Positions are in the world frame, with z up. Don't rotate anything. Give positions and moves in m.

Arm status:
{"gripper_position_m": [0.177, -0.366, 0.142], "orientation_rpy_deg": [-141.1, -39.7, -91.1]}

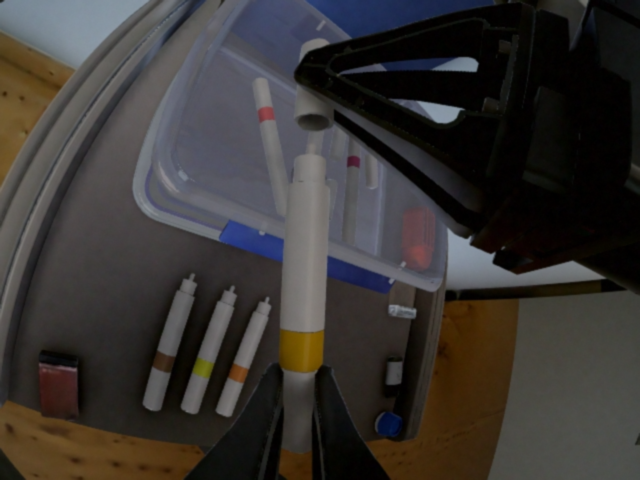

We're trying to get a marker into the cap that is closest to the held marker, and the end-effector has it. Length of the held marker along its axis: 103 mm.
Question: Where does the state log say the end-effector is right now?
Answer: [0.177, -0.366, 0.142]
